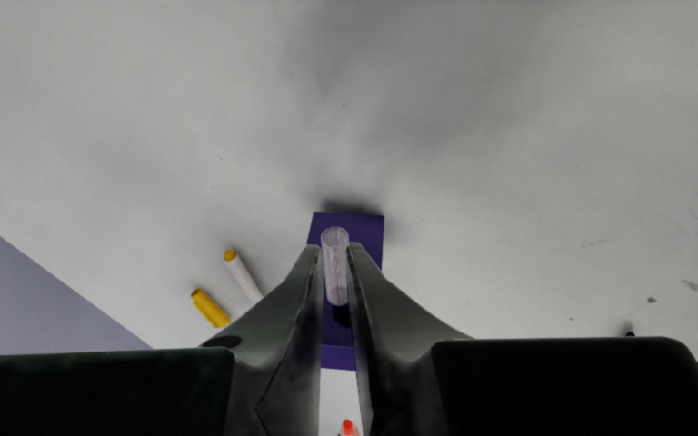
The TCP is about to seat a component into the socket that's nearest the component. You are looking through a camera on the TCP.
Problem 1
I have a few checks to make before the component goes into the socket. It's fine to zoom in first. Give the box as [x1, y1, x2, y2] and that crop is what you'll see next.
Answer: [280, 230, 400, 350]
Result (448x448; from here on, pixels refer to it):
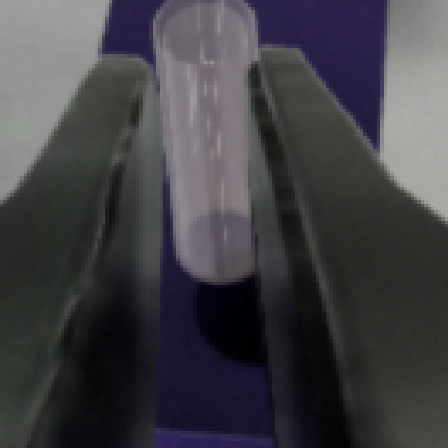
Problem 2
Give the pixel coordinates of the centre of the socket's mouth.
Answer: (261, 304)
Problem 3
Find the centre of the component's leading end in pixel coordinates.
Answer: (222, 244)
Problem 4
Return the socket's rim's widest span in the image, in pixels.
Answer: 136 px
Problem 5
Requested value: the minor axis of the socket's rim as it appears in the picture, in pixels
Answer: 118 px
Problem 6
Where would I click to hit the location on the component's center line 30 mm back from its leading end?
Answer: (207, 58)
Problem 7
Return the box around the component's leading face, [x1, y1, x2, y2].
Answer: [176, 205, 268, 283]
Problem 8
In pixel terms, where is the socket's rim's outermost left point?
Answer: (194, 307)
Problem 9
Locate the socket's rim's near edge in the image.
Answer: (265, 365)
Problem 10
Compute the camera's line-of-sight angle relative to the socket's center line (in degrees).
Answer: 31°
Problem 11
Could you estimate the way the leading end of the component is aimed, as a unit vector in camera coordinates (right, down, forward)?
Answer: [0.03, 0.70, 0.71]
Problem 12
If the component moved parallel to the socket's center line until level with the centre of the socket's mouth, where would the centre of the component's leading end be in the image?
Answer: (223, 271)
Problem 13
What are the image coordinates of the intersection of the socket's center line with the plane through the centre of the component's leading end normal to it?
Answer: (261, 277)
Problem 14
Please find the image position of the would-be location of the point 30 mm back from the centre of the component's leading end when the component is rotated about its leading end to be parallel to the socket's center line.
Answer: (211, 60)
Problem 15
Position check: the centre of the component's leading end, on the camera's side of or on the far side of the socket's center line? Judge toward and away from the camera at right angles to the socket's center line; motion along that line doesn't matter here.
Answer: far side
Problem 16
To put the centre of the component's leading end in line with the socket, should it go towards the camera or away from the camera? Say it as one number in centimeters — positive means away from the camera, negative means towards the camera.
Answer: -0.43
